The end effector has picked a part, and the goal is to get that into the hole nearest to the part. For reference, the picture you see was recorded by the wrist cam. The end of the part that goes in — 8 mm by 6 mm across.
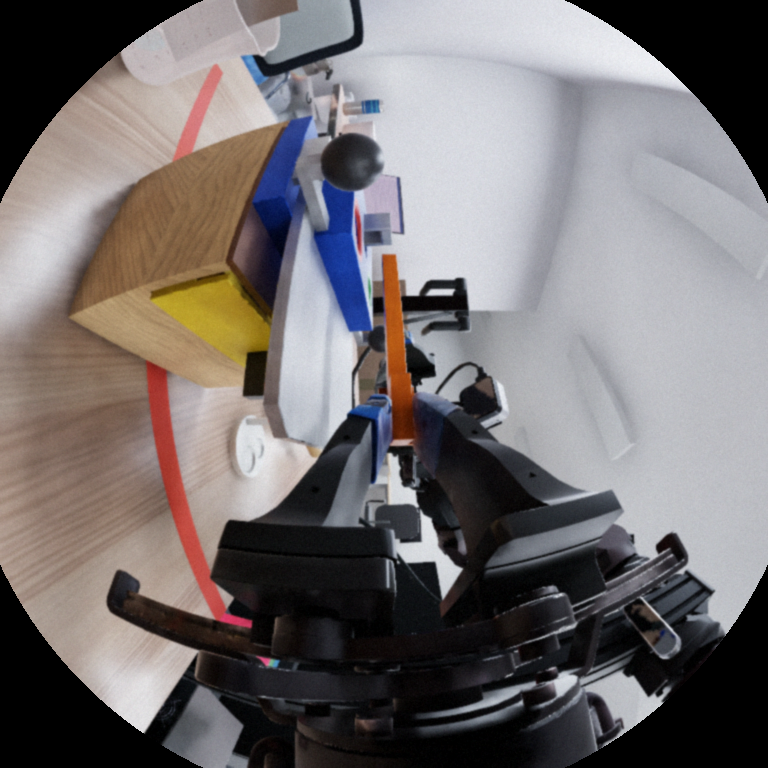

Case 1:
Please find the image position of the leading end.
(388, 256)
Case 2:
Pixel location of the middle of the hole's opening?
(371, 237)
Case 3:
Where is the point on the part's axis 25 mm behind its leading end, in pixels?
(391, 291)
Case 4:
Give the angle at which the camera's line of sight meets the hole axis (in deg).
45°
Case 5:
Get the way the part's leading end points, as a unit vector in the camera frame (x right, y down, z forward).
[-0.03, -0.95, 0.31]
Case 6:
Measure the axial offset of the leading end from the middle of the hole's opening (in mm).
16 mm
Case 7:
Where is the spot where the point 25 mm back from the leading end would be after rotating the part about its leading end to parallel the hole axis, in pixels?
(390, 292)
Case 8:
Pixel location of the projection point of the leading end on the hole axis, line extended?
(371, 257)
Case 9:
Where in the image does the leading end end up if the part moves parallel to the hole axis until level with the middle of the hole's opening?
(387, 236)
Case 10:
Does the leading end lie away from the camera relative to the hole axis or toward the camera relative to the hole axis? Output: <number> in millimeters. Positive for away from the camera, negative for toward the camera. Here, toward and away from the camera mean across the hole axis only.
0
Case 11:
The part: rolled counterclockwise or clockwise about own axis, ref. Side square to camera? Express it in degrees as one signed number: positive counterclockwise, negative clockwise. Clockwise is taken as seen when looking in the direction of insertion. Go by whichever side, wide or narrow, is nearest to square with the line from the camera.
-6
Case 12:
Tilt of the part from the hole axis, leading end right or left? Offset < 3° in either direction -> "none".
none
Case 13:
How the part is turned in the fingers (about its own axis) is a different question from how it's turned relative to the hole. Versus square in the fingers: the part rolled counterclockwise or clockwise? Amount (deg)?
Clockwise, 1°
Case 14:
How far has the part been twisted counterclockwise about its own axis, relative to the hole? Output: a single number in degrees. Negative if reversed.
-6
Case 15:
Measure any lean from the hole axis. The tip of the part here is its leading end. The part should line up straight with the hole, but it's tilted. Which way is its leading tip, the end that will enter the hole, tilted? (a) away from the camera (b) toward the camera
a
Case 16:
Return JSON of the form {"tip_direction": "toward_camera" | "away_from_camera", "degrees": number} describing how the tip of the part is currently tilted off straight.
{"tip_direction": "away_from_camera", "degrees": 2}
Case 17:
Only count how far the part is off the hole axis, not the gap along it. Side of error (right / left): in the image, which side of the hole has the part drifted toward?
Right
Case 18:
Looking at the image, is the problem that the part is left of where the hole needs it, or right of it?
It's right of it.
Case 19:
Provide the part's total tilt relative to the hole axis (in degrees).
2°
